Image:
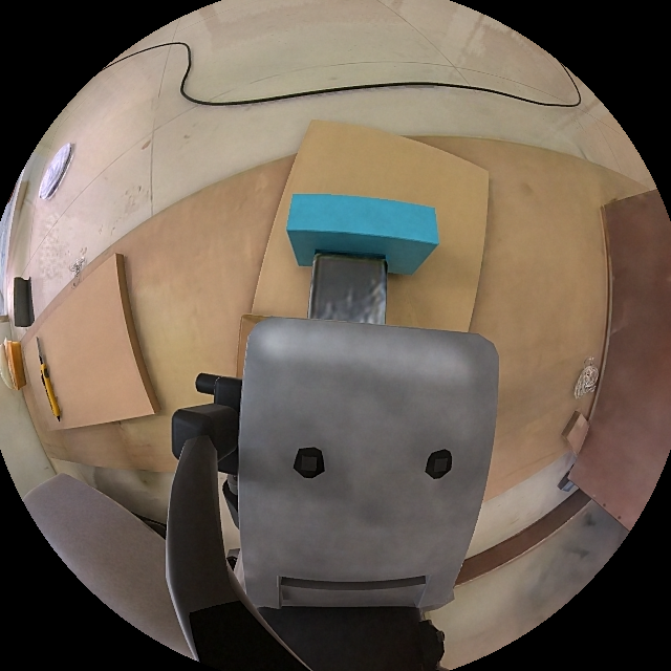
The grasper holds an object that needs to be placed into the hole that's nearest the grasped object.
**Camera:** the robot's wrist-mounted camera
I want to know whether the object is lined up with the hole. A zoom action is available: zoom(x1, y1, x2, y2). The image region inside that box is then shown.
zoom(290, 200, 450, 360)
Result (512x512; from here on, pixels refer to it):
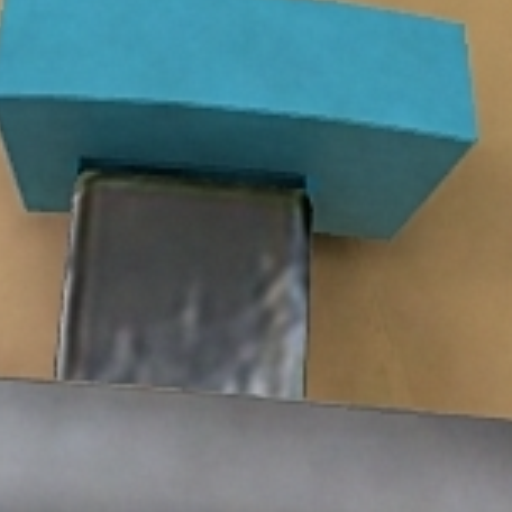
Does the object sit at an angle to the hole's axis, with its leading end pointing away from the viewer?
No
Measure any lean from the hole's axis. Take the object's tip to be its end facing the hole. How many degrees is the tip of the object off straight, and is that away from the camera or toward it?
3°, toward the camera
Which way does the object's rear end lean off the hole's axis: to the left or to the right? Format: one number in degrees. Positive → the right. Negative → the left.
-1
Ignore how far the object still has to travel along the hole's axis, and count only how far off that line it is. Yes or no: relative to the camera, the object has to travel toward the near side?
No
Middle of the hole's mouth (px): (194, 184)
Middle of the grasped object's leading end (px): (193, 189)
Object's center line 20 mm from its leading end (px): (188, 263)
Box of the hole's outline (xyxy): [69, 155, 323, 212]
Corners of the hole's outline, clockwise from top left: (69, 155), (323, 176), (304, 212), (76, 195)
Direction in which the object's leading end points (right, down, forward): [0.08, -0.99, 0.07]
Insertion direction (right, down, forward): [0.07, -0.99, 0.13]
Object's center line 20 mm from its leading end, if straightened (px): (189, 262)
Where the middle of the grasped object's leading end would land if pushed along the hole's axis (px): (194, 177)
